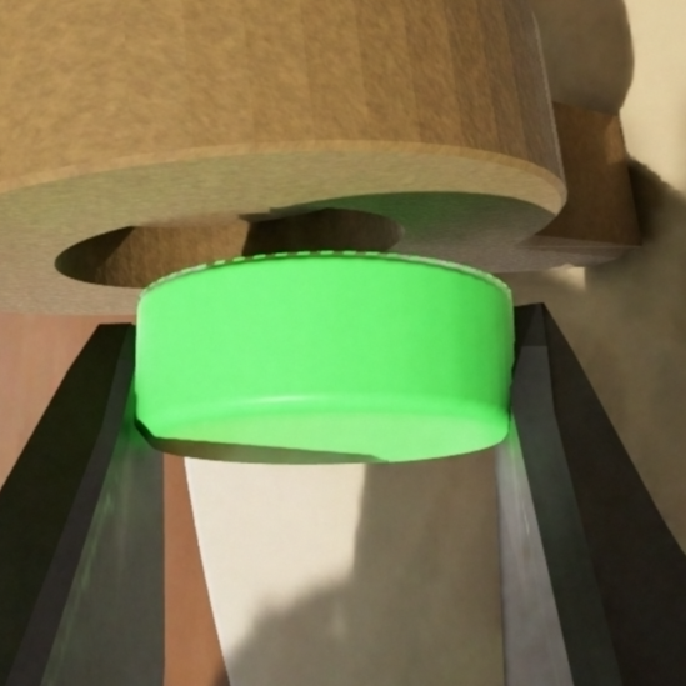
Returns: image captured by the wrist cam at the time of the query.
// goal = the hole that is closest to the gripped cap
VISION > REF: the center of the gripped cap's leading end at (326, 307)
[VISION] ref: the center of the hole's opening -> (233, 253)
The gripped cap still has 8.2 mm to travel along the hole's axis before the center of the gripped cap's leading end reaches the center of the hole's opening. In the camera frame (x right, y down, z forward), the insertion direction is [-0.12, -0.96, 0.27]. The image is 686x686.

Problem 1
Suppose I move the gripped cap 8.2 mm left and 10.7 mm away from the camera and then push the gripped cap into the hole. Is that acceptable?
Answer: Not yet. Swing the gripped cap's tail end 6° right and 5° away from the camera, pivoting on its leading end. Then make that move, and guide it straight in.
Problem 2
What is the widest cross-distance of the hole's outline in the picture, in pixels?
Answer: 350 px
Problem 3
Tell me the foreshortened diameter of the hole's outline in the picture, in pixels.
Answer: 75 px
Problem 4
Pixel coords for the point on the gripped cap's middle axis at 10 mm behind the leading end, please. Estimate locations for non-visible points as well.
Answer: (327, 420)
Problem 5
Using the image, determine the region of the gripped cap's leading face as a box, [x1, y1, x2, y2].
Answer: [138, 251, 512, 348]
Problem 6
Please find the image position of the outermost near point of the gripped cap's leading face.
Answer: (331, 251)
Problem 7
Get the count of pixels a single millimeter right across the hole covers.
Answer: 10.1
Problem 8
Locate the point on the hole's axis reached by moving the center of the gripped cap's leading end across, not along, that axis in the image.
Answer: (240, 334)
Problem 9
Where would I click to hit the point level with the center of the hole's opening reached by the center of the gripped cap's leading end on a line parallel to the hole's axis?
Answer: (316, 219)
